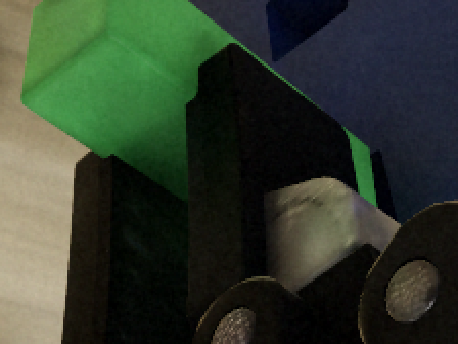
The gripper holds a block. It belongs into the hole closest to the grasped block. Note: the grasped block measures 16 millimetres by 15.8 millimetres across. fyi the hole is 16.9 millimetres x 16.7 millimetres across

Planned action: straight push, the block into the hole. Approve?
Not yet. Twist the block 5° anticlockwise, as seen from its rear end. Then slide it straight in.
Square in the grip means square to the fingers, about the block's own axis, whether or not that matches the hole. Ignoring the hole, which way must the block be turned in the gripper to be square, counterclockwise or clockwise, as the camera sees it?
It must be turned counterclockwise in the gripper.
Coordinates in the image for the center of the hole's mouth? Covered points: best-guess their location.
(343, 223)
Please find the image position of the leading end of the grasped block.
(334, 217)
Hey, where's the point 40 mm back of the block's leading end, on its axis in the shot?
(120, 63)
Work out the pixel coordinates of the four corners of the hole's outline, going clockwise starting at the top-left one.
(291, 208), (381, 147), (401, 239), (303, 302)
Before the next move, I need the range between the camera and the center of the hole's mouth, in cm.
16.5 cm
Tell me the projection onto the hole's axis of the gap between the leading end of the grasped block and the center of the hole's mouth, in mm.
2.2 mm
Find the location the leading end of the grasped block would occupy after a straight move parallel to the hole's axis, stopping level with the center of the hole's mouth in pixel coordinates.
(344, 224)
